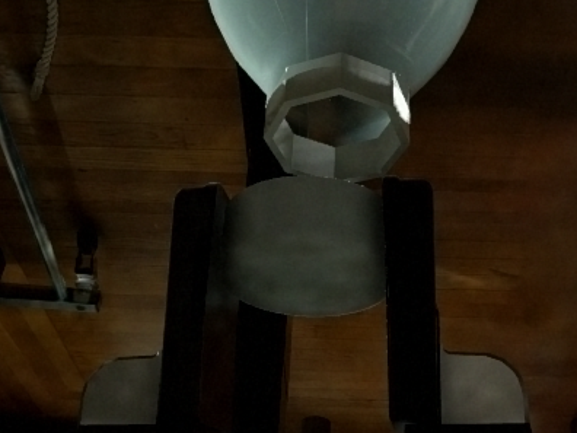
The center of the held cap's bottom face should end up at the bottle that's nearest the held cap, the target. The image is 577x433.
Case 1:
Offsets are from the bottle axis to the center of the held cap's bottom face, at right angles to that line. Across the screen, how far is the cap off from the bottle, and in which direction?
3.9 mm to the left

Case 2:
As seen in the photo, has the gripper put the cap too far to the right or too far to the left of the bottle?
It has put it too far to the left.

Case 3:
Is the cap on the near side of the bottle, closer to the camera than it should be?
No

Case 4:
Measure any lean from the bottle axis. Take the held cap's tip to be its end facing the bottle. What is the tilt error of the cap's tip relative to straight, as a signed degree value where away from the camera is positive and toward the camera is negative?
-7°

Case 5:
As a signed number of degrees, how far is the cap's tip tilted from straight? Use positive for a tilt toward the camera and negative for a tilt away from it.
+7°

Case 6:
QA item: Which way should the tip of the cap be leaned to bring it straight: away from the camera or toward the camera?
The tip should be leaned 7° away from the camera.
